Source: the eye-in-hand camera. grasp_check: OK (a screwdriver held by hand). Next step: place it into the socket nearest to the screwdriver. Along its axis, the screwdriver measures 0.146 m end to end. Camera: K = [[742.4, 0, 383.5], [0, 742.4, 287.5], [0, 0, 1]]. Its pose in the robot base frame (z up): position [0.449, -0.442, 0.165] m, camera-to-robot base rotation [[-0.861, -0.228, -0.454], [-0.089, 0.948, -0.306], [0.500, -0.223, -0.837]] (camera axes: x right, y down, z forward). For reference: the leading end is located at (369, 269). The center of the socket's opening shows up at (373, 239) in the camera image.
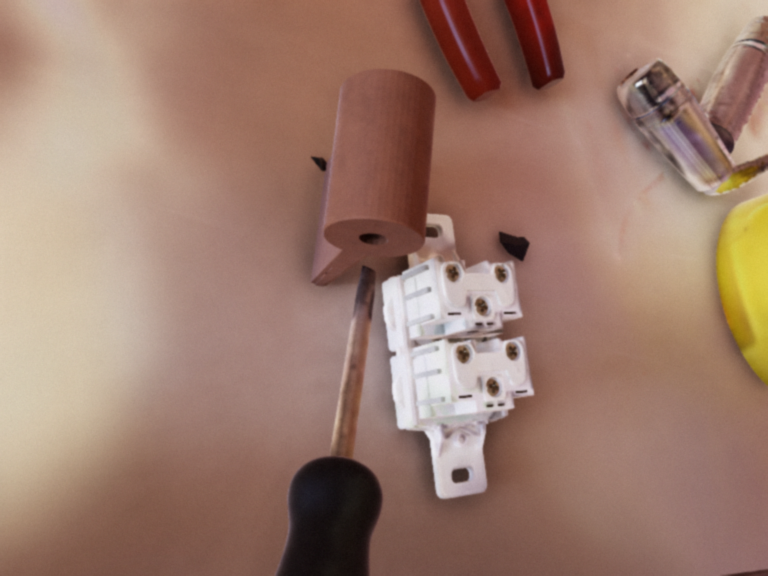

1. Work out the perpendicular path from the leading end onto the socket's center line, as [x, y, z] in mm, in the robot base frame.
[-0.1, 0.0, 0.6]
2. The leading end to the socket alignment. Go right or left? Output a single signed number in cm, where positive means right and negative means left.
0.03
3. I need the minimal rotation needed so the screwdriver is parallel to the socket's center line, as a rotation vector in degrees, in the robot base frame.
[-26, 0, 16]
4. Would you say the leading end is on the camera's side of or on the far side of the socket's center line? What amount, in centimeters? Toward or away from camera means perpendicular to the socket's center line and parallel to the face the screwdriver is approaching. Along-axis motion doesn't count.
0.05 cm to the far side
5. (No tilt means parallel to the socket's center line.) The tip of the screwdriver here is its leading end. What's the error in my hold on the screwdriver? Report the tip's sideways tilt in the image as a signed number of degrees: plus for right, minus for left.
2°
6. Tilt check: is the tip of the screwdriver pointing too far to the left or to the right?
right
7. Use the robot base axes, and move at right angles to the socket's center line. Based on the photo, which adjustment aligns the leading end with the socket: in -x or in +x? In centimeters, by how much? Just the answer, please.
0.01 cm -x
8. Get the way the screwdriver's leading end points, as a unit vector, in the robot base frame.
[-0.26, -0.86, -0.44]
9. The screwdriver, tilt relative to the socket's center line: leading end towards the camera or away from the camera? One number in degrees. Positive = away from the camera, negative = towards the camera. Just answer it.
31
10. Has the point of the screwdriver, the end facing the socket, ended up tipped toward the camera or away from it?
Away from it
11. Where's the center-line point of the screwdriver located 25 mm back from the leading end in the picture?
(359, 337)
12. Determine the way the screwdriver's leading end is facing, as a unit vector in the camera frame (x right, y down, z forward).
[0.08, -0.66, 0.75]
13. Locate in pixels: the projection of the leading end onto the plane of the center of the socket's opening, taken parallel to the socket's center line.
(372, 239)
